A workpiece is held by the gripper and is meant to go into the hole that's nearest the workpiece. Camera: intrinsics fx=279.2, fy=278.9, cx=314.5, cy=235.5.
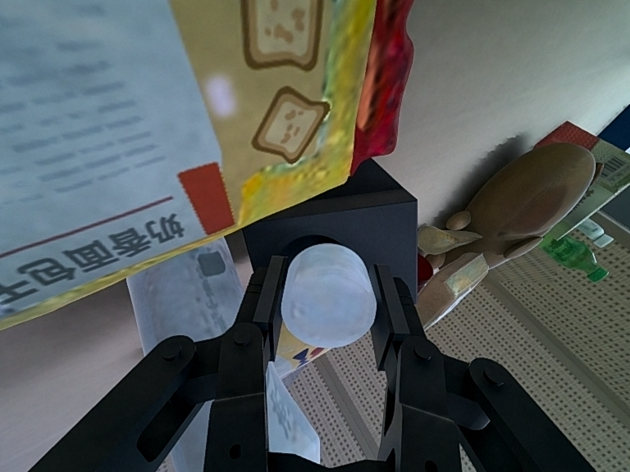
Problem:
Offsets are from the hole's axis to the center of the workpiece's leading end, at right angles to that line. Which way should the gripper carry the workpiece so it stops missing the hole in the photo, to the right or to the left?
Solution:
It should carry it to the left.
